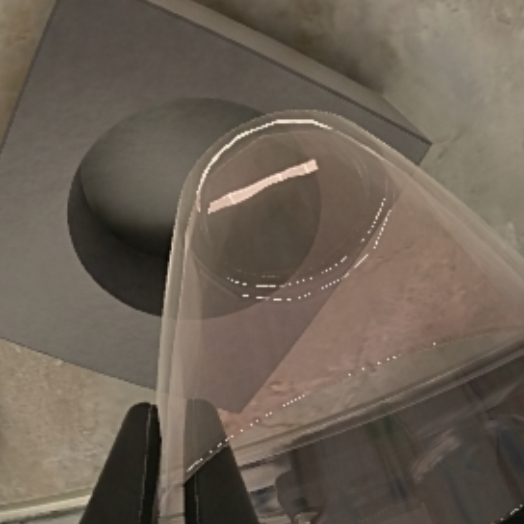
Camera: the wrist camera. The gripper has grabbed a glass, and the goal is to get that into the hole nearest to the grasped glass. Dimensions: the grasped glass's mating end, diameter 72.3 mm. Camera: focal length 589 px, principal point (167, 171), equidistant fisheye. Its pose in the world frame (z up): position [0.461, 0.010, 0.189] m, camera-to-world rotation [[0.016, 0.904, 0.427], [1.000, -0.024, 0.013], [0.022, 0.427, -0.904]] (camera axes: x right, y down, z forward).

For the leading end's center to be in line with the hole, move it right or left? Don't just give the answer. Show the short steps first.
Leading end at (286, 208), hole at (195, 220)
Gap along the axis ≈ 4.5 mm
Pushed straight in, it lands at (283, 200)
Its miss has a component of 90.3 px right
Scale that way ≈ 3.49 px/mm
Offset = 90.3 / 3.49 = 25.9 mm
So: left

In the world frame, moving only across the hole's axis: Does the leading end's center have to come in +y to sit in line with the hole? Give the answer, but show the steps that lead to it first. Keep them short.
Move right ≈ -25.9 mm, along [-0.27, 0.96, 0.00]
Move away from the camera ≈ -1.2 mm, along [0.96, 0.27, 0.00]
y: -25.9 × 0.96 + -1.2 × 0.27 = -25.2 mm
So: no

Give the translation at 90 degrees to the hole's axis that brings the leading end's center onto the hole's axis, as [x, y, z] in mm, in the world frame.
[5.7, -25.3, 0.0]

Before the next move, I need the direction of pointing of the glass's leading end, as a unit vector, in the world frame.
[-0.08, -0.05, -1.00]

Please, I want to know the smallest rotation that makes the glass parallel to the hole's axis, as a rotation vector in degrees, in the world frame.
[3, -5, 0]

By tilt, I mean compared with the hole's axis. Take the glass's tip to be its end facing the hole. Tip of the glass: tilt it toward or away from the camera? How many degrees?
Away, 5°

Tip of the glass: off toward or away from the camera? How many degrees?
Toward, 5°
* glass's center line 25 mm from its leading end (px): (310, 263)
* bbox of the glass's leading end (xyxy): [178, 107, 387, 290]
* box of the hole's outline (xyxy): [68, 97, 320, 319]
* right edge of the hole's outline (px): (319, 186)
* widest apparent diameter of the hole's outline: 254 px
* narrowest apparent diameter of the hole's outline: 220 px
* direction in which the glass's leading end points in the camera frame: [-0.07, -0.49, 0.87]
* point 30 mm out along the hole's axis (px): (203, 282)
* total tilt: 5 degrees
